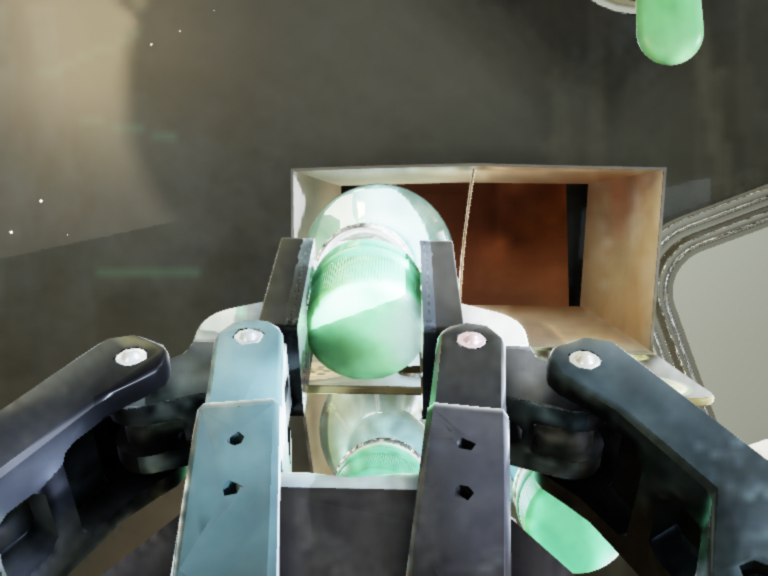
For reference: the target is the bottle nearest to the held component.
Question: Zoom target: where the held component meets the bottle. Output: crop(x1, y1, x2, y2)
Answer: crop(250, 200, 440, 390)
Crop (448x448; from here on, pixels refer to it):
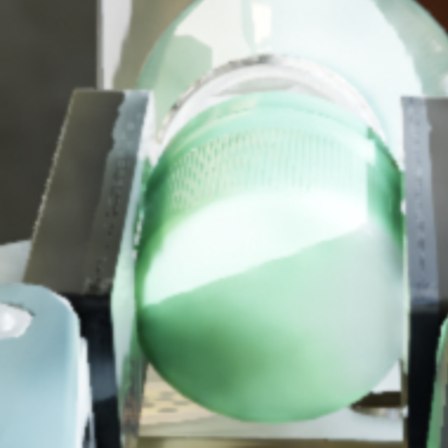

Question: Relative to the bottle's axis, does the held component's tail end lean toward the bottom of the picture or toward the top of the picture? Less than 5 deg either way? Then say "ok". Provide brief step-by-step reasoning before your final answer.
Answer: Leading end at (277, 204)
10 mm back along its center line: (274, 261)
If it were straight, that would be at (268, 216)
The difference has a component of 46.0 px toward the bottom of the picture
At about 10.93 px/mm, that's 46.0 / 10.93 = 4.2 mm
Its tail end leans asin(4.2 / 10) = 25° that way, so its leading end points toward the top of the picture
So: Down

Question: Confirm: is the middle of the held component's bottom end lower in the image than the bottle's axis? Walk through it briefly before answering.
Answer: Leading end at (277, 204), bottle at (255, 191)
Gap along the axis ≈ 6.6 mm
Pushed straight on, it lands at (283, 197)
Its miss has a component of 6.3 px toward the bottom of the picture
Scale that way ≈ 9.98 px/mm
Offset = 6.3 / 9.98 = 0.6 mm
So: Yes

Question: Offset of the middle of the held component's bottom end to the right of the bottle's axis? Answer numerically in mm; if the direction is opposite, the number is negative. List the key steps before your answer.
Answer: Leading end at (277, 204), bottle at (255, 191)
Gap along the axis ≈ 6.6 mm
Pushed straight on, it lands at (283, 197)
Its miss has a component of 27.7 px right
Scale that way ≈ 10.0 px/mm
Offset = 27.7 / 10.0 = 2.8 mm
So: 2.8

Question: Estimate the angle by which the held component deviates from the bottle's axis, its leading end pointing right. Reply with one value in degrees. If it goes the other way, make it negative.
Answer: -2

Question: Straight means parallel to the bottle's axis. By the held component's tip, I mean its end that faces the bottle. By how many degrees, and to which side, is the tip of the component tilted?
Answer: 2° to the left

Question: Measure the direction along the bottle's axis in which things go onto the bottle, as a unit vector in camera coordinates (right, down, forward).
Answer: [0.06, -0.11, 0.99]

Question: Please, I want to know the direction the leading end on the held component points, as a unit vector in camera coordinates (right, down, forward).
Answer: [0.02, -0.52, 0.86]

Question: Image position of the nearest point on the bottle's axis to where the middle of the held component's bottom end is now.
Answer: (249, 197)

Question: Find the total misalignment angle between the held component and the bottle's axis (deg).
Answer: 25 deg
